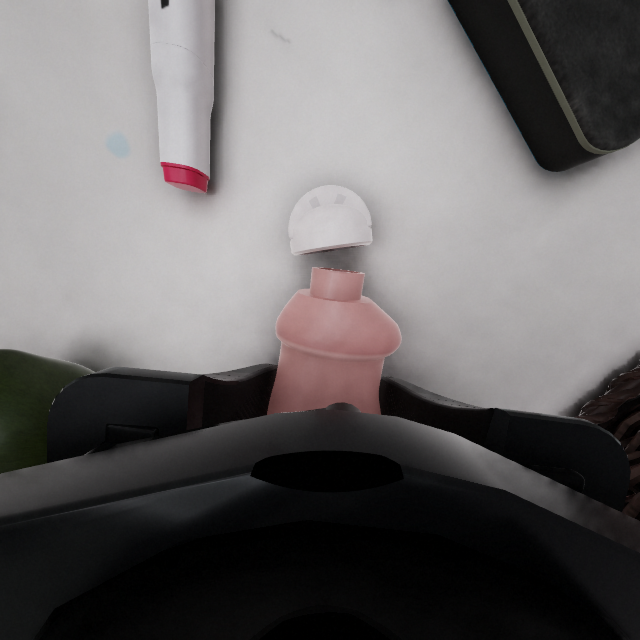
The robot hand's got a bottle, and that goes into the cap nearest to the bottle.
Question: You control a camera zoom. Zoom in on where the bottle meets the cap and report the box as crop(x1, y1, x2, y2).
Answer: crop(190, 200, 440, 450)
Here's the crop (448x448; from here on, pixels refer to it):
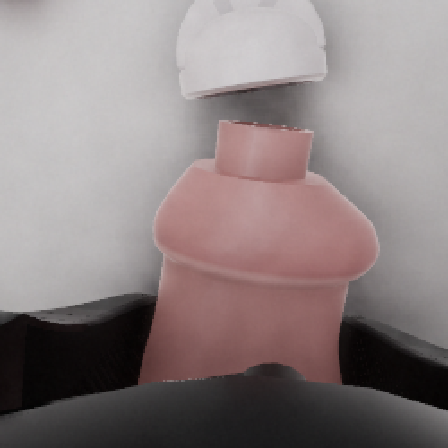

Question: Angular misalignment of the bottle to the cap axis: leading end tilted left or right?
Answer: right

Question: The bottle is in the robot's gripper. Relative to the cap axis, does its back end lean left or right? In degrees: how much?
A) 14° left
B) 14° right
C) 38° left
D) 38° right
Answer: A

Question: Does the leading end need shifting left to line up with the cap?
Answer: yes

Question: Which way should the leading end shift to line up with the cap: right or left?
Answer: left

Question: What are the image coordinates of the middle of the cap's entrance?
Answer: (253, 89)

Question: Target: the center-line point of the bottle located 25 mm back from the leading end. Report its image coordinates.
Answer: (250, 242)

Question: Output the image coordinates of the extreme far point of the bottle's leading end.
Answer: (265, 123)

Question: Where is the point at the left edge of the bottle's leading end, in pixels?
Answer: (218, 120)

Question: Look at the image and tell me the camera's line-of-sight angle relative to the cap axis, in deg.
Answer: 88

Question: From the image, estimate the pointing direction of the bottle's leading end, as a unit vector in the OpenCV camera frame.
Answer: [0.11, -0.96, -0.27]

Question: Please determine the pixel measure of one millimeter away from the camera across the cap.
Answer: 0.2

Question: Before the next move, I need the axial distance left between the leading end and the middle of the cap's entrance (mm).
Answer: 7.2

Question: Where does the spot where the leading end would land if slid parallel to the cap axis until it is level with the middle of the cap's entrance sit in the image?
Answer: (261, 88)

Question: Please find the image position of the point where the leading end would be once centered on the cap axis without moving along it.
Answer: (258, 126)
